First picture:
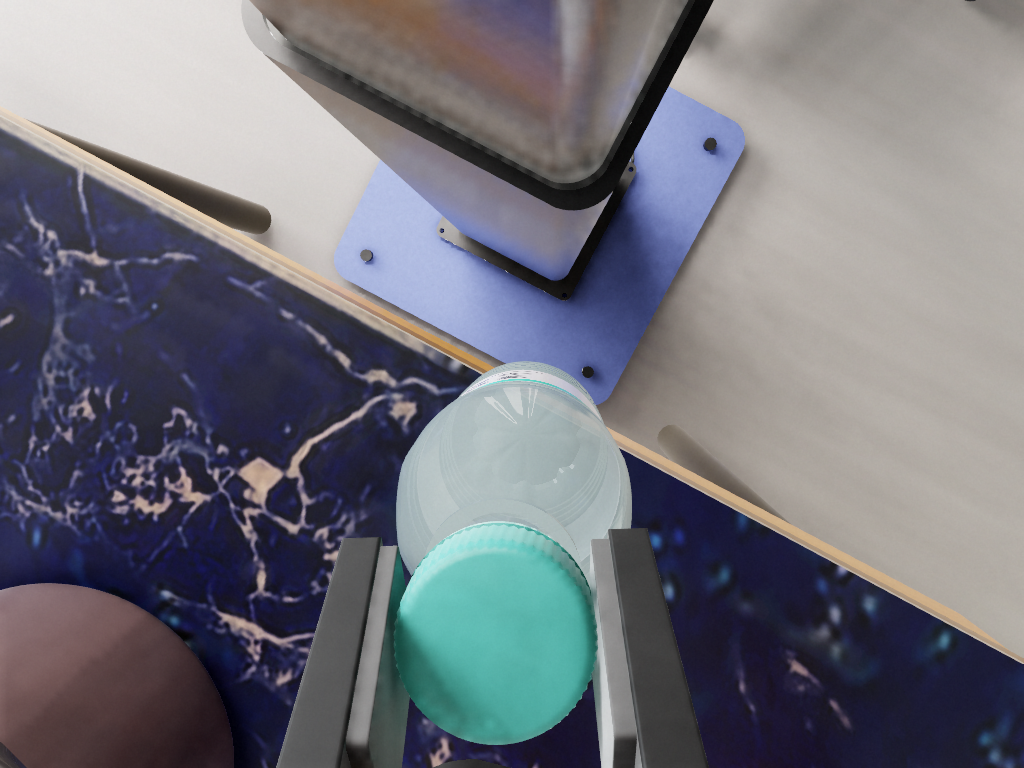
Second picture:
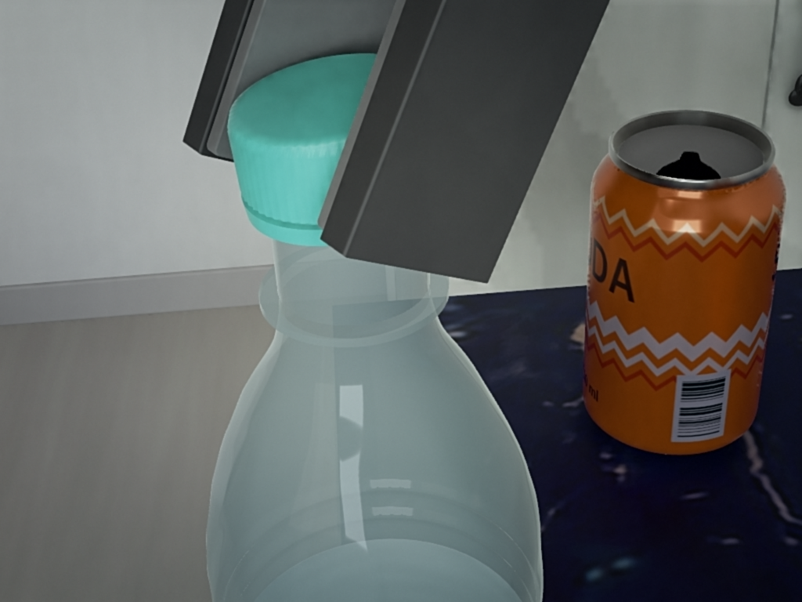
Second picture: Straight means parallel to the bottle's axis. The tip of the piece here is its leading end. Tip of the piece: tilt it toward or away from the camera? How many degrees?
Toward, 2°
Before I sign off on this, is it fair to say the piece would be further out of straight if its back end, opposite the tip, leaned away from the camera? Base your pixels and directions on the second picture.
No
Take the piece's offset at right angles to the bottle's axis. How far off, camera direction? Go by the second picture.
1 mm too far from the camera.
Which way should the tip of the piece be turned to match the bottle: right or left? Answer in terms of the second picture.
Left
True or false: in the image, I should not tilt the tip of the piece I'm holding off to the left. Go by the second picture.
False
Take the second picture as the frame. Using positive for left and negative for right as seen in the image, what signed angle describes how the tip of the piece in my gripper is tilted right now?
-6°
